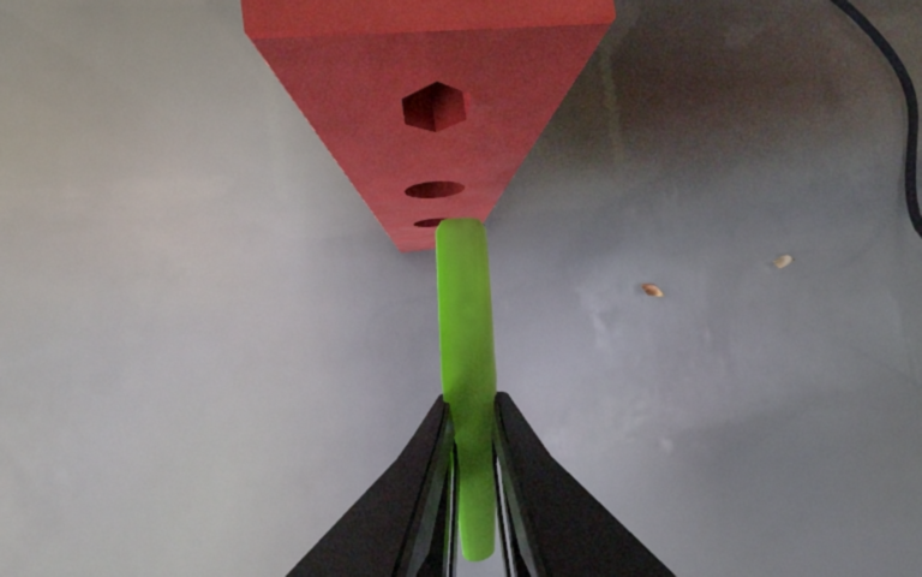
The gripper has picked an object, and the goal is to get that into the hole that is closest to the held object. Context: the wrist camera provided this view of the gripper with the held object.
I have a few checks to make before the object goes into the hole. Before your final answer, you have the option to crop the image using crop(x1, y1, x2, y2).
crop(240, 70, 630, 460)
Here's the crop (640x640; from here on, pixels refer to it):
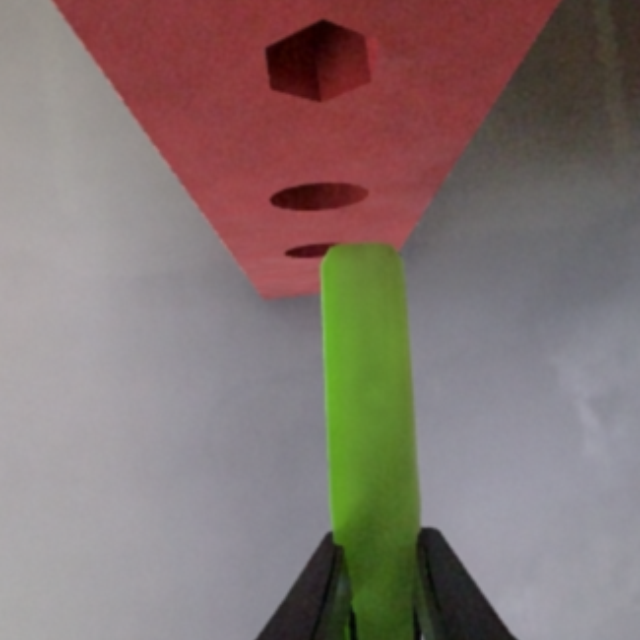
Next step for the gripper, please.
Tilt the object's tail end 5° right and 5° closer to the camera, pivoting on its leading end. Move the object 7 mm left and 10 mm farther from the camera. Then push it straight in.
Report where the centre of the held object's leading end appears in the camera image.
(361, 246)
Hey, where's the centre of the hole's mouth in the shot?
(320, 197)
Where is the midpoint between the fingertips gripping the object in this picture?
(379, 558)
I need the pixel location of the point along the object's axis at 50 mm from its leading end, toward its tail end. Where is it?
(376, 509)
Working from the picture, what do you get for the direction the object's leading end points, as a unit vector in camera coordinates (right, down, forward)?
[-0.06, -1.00, -0.06]
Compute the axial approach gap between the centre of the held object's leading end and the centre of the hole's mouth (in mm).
14 mm
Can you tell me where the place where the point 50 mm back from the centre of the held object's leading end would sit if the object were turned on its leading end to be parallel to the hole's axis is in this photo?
(398, 515)
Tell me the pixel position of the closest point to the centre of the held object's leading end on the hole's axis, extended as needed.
(329, 263)
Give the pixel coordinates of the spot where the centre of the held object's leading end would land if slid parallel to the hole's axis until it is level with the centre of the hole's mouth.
(351, 173)
